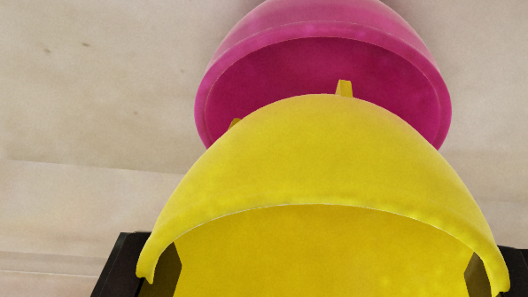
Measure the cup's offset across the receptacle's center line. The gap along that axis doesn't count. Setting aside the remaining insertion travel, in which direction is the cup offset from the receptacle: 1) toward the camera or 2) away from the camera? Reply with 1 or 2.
2
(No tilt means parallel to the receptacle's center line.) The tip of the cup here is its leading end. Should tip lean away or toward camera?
toward
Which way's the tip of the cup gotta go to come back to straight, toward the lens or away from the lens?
Toward
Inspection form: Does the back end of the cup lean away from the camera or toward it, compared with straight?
The back end leans 7° toward the camera.
